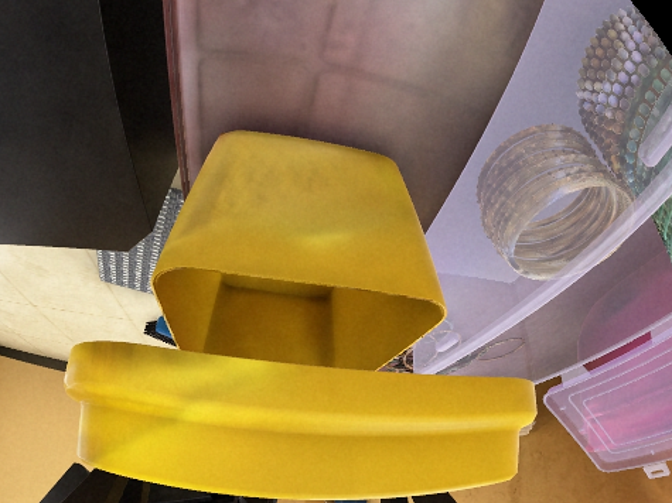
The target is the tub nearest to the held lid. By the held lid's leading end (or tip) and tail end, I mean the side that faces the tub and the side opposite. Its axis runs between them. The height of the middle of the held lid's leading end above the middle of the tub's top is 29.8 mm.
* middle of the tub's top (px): (279, 362)
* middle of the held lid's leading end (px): (281, 431)
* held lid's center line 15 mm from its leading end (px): (277, 477)
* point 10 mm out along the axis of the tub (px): (278, 386)
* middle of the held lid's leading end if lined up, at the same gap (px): (274, 435)
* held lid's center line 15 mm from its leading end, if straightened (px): (277, 477)
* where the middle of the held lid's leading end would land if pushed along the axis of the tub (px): (287, 345)
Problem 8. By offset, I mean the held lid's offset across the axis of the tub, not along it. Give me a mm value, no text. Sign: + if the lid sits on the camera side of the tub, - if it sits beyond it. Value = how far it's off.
19.3
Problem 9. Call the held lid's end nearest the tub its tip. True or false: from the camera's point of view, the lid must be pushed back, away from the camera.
True
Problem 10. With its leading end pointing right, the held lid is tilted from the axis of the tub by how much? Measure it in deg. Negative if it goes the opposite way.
0
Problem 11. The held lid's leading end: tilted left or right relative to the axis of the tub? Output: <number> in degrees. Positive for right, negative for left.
0
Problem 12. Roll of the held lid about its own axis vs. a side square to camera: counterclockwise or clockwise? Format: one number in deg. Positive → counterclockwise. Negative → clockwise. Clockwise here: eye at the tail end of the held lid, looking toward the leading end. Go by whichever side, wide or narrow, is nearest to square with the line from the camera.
-8
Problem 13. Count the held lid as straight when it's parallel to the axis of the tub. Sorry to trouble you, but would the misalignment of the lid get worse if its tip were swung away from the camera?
Yes
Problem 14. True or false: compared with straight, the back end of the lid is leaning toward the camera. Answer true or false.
true
